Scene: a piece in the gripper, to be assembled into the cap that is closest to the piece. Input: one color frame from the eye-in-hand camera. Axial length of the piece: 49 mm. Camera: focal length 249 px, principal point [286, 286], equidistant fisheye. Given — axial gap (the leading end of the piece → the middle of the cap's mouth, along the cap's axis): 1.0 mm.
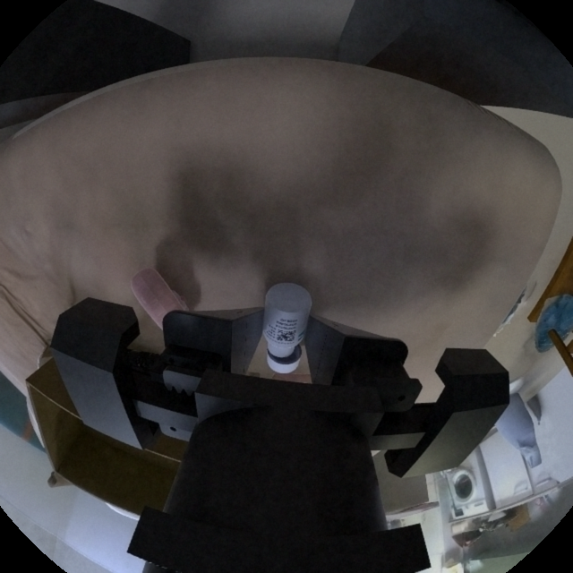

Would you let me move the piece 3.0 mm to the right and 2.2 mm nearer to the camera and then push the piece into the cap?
Yes. It's already straight, so go ahead.
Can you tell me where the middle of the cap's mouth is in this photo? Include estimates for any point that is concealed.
[284, 350]
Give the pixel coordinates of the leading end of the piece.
[280, 346]
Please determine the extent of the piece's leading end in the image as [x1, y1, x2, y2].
[267, 336, 294, 357]
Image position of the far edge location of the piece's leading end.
[282, 336]
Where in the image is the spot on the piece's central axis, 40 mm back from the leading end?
[287, 306]
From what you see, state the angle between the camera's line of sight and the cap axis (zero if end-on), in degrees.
38 degrees
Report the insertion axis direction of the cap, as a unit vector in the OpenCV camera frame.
[-0.10, 0.78, 0.61]
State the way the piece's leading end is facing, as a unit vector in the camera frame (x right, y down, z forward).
[-0.12, 0.77, 0.63]
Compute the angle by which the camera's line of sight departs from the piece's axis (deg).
37 degrees
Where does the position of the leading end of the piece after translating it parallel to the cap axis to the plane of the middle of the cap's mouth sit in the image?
[280, 347]
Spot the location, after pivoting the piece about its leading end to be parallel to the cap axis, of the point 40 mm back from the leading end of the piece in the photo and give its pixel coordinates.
[286, 305]
